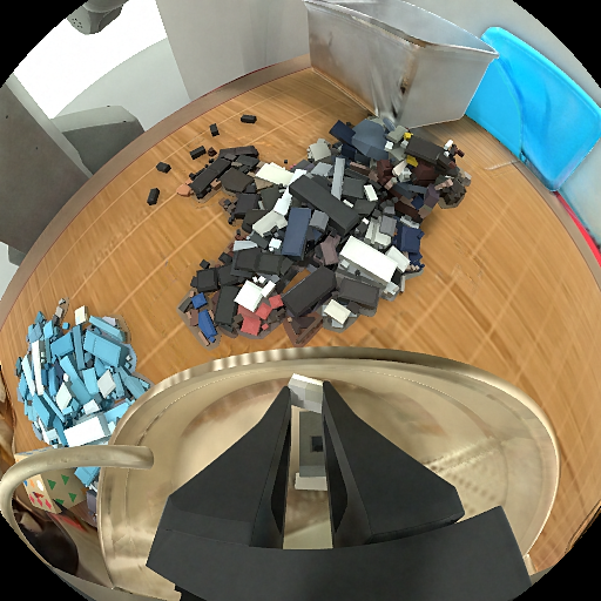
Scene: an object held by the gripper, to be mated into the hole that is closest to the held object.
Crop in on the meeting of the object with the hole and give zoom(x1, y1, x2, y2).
zoom(250, 350, 370, 470)
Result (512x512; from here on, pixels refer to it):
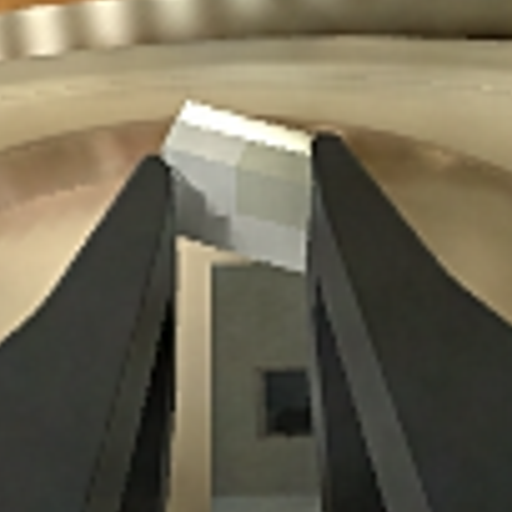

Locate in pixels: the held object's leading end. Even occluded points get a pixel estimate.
[246, 231]

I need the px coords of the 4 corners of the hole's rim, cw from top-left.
[262, 370], [412, 363], [423, 426], [265, 435]

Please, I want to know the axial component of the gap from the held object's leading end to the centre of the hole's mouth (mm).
28.3 mm

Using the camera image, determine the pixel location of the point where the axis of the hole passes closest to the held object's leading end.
[358, 247]

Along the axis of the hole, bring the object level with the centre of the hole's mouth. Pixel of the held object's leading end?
[244, 384]

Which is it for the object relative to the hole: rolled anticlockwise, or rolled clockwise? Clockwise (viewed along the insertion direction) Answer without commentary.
clockwise

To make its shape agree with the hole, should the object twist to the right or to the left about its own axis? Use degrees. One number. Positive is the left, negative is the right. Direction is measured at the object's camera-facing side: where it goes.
-21

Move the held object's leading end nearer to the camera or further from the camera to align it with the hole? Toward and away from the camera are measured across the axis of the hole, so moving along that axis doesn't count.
nearer

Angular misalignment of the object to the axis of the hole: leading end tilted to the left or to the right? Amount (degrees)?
0°

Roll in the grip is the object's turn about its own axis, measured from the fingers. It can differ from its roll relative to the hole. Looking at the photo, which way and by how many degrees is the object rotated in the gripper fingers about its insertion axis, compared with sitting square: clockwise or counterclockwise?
clockwise, 20°

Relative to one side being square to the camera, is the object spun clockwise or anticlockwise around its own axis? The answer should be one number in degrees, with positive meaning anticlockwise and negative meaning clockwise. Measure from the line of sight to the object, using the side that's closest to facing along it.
-19

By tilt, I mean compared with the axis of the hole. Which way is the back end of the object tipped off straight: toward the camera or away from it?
The back end is tipped toward the camera.

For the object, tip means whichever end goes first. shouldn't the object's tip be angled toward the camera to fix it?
yes
